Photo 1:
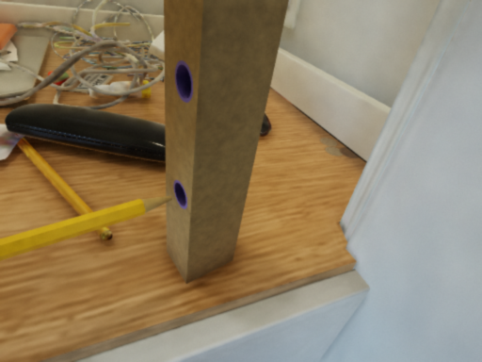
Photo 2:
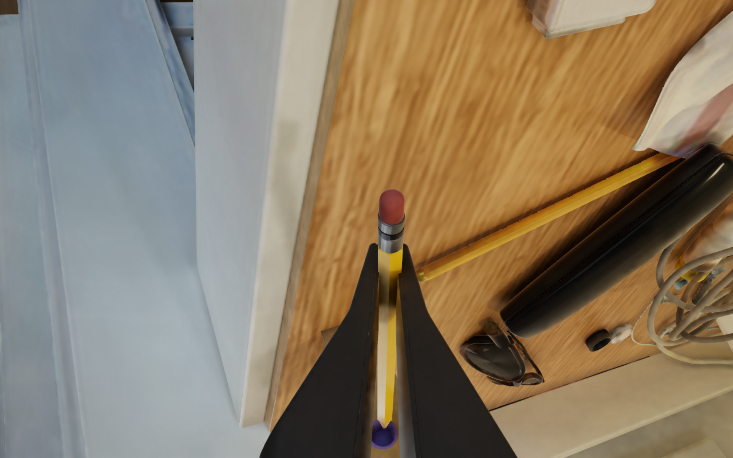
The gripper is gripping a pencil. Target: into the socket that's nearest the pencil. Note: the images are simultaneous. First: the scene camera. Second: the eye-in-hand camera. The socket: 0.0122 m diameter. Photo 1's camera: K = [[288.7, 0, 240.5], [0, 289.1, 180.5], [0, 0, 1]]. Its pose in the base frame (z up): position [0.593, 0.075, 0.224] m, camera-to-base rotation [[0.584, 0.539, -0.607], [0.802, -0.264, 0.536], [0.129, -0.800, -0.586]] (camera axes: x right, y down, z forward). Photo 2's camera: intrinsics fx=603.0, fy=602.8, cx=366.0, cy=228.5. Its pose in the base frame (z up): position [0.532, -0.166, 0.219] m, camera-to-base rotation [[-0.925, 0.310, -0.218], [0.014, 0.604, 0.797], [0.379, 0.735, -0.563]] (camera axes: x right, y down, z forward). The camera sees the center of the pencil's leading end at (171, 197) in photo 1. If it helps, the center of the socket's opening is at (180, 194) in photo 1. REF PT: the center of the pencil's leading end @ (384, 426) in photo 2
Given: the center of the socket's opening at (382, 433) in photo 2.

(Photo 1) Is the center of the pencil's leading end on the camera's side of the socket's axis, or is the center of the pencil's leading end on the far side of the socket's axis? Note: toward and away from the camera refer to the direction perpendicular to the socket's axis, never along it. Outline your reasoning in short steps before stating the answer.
Photo 1: leading end at (171, 197), socket at (180, 194)
Photo 2: leading end at (384, 426), socket at (382, 433)
Let g be the gap along the axis, d the offset away from photo 1's camera, and s the offset downward in photo 1
s ≈ 0.2 mm
In photo 1 it looks 4.5 mm out along the axis: 0.94 g + 0.35 d = 4.5
In photo 2 it looks 3.4 mm out along the axis: 0.32 g + 0.87 d + 0.37 s = 3.4
Solving: g = 3.9 mm, d = 2.4 mm
Final answer: Far side

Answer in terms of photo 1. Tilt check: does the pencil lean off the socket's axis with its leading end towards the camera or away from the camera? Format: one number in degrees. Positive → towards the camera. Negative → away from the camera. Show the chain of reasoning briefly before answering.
If it were straight, the pencil would be seen about 71° from end-on
It's seen about 70° from end-on
Its tail end leans 71 - 70 = 1° towards the camera, so its leading end points away from the camera
Final answer: -1

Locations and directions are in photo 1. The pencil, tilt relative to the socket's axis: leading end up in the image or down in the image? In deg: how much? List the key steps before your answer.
Leading end at (171, 197)
50 mm back along its center line: (55, 232)
If it were straight, that would be at (55, 234)
The difference has a component of 1.6 px up in the image
At about 2.5 px/mm, that's 1.6 / 2.5 = 0.6 mm
Its tail end leans asin(0.6 / 50) = 1° that way, so its leading end points down in the image
Final answer: 1° down
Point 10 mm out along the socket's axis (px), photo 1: (161, 200)
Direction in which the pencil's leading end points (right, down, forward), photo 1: [0.79, -0.25, 0.56]
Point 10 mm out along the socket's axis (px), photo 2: (382, 426)
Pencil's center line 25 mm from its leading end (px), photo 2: (385, 408)
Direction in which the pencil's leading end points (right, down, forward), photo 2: [0.01, 0.58, 0.81]
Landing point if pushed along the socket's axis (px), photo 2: (384, 428)
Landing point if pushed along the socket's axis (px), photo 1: (178, 195)
